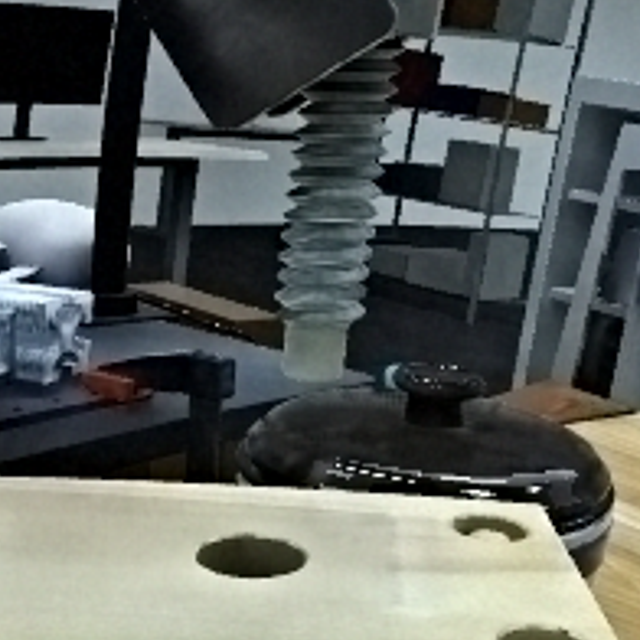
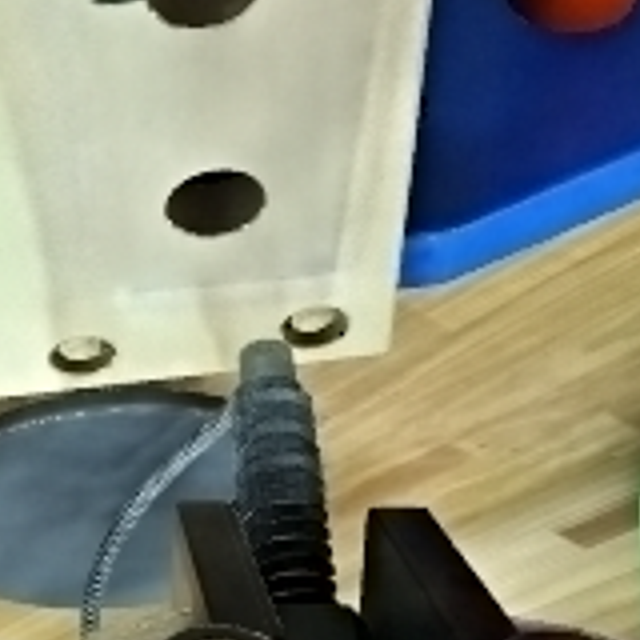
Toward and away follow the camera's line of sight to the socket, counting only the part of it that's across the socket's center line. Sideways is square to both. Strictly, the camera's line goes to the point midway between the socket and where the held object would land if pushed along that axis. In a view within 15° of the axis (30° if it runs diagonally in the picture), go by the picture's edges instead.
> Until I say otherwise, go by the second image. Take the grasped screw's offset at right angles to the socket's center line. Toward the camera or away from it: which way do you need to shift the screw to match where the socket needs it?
Toward
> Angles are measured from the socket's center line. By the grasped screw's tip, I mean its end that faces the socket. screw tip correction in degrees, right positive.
-3
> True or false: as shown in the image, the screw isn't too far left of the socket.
True
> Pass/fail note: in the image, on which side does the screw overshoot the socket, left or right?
Right
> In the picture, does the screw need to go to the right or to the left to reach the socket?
It needs to go to the left.
